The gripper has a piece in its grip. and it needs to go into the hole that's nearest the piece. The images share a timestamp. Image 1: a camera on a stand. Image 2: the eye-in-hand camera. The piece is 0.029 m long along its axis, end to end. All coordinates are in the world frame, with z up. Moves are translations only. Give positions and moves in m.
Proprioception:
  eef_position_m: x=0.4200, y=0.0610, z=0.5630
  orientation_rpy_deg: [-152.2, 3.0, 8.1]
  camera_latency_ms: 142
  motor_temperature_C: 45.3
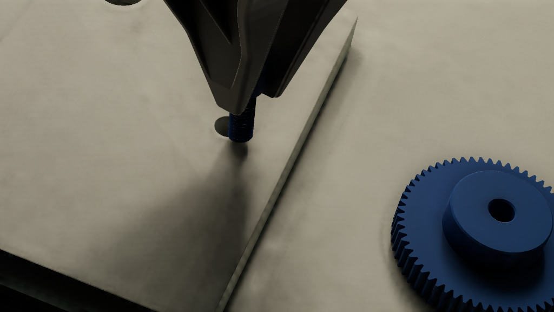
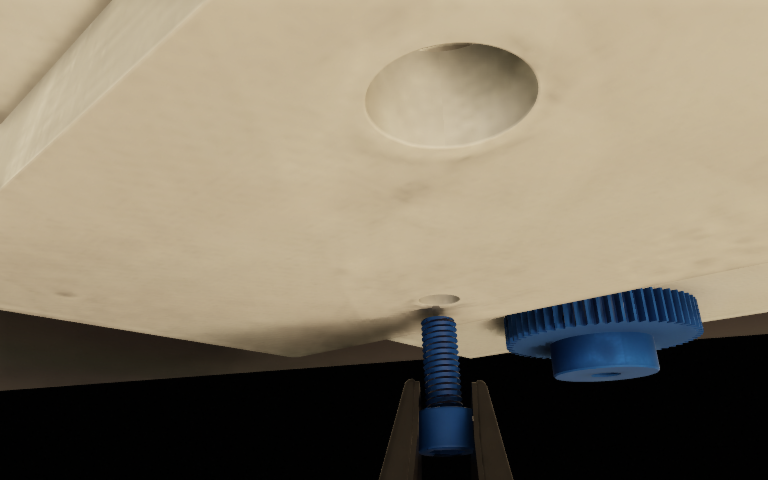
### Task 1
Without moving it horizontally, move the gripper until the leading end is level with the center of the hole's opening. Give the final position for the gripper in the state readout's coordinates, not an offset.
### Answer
x=0.4200, y=0.0610, z=0.5598
